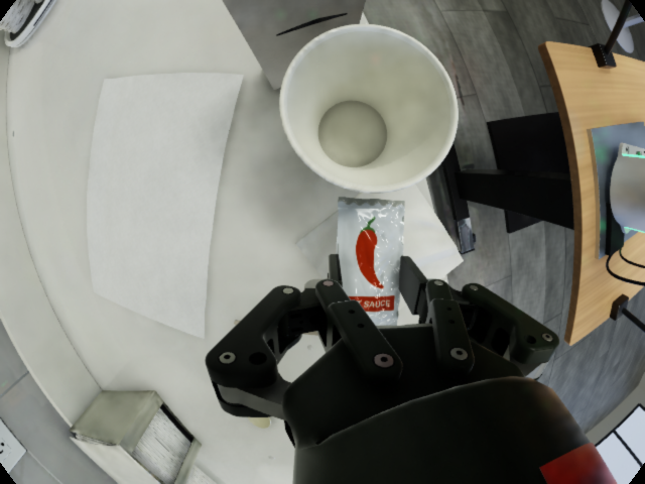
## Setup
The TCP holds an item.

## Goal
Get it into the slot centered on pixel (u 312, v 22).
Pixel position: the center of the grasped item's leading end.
(372, 198)

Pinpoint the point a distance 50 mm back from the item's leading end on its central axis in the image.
(368, 276)

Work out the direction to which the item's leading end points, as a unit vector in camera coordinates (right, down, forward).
[0.03, -1.00, -0.07]

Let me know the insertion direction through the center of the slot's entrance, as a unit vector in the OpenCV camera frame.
[-0.36, -0.90, -0.23]

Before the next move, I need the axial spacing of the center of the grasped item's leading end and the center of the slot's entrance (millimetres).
114.9 mm

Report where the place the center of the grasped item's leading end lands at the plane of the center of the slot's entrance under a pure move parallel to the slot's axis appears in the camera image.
(306, 39)

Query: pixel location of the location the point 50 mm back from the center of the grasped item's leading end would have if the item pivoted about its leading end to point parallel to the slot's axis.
(395, 268)

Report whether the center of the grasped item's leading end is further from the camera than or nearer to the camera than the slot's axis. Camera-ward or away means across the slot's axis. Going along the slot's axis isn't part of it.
further

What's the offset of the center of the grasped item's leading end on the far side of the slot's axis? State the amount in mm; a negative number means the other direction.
19.1

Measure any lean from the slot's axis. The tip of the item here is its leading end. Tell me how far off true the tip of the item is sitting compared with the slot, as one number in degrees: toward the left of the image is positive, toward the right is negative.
-21°

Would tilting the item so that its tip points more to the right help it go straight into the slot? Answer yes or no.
no

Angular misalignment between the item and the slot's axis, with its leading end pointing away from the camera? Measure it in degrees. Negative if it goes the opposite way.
14

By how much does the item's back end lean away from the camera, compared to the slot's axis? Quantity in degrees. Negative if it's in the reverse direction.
-14
